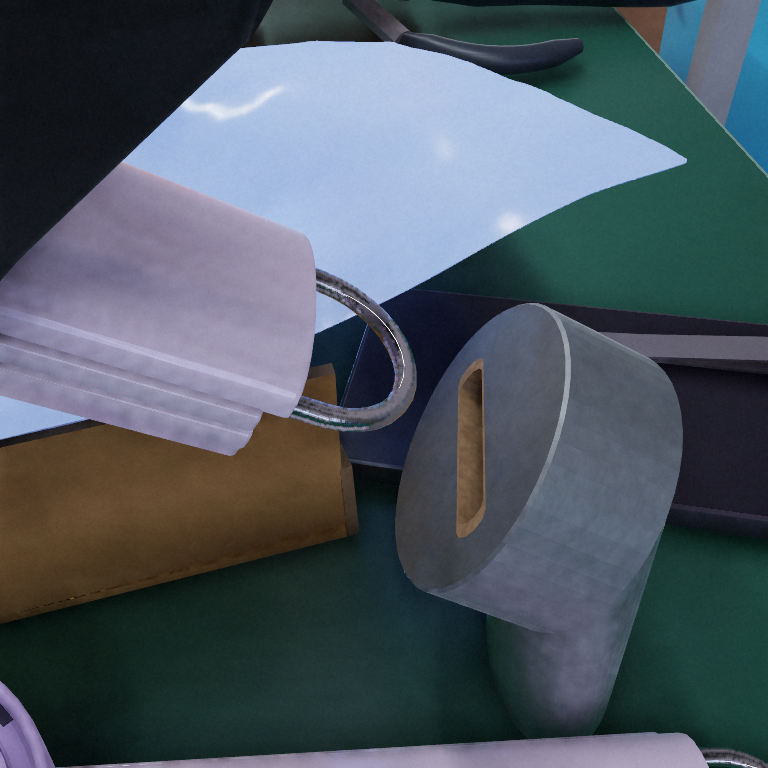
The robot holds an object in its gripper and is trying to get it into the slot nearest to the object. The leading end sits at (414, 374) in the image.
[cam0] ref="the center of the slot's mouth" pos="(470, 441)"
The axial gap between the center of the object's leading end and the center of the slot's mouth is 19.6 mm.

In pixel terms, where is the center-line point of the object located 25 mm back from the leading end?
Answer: (273, 327)
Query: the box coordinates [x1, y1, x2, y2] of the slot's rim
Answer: [458, 363, 483, 530]
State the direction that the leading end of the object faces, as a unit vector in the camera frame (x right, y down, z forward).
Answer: [0.86, 0.28, 0.42]
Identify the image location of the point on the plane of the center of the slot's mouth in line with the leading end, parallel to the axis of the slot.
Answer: (514, 419)
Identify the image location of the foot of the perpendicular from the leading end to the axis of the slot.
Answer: (377, 401)
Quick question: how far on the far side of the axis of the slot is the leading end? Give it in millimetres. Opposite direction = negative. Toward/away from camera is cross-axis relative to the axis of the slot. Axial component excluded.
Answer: -12.1
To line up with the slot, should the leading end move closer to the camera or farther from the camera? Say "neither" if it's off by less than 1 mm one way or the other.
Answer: Farther
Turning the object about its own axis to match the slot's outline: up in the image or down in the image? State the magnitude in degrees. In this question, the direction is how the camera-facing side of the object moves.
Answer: 1.0° down
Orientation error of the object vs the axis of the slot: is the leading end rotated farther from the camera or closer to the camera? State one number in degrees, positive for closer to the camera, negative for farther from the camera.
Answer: -6.7
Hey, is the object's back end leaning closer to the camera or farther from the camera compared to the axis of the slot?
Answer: Closer
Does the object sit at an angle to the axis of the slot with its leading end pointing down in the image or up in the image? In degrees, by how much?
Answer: 5.2° up
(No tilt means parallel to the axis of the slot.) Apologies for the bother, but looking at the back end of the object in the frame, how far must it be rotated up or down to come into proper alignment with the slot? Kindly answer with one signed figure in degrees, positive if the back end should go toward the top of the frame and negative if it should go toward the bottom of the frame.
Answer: +5.2°
